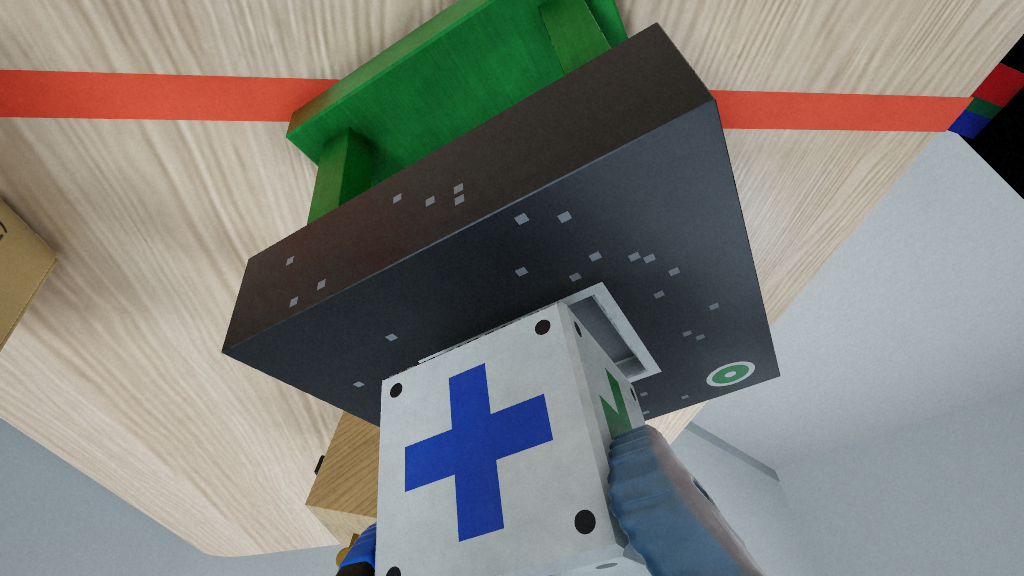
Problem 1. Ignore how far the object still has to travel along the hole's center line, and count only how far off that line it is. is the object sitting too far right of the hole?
no
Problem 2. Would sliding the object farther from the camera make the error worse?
No
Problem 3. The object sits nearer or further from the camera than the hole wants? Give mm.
Nearer, 25.1 mm.
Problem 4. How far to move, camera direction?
25.1 mm away from the camera.
